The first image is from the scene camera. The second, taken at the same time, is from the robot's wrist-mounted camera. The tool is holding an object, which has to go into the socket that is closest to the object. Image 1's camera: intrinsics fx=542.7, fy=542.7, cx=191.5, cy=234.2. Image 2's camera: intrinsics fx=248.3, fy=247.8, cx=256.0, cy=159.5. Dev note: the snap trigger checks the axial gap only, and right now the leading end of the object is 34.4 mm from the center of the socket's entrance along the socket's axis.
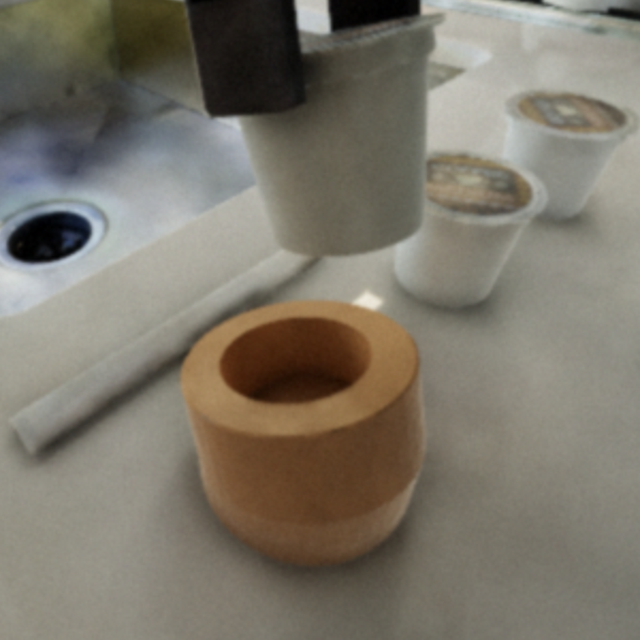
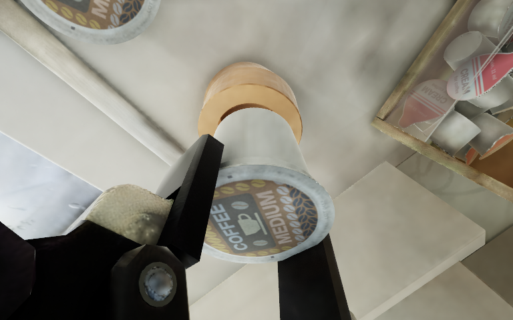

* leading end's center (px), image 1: [345, 227]
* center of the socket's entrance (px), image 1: [293, 355]
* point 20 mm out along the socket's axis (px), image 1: [281, 290]
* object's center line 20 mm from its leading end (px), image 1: [334, 149]
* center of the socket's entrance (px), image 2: [250, 134]
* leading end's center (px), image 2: [254, 142]
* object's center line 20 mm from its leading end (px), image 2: [254, 171]
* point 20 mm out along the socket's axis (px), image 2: [249, 154]
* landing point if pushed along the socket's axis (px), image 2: [254, 107]
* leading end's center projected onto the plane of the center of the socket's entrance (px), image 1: [360, 345]
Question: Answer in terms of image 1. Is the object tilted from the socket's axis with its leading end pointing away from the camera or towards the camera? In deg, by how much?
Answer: 1 deg away
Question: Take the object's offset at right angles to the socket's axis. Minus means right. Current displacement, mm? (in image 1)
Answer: -18.0 mm
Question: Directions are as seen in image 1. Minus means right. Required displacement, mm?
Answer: 18.0 mm
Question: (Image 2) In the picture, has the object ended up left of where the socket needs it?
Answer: No
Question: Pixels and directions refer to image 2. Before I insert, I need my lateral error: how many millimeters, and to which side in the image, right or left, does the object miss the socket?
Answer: 2.0 mm, right
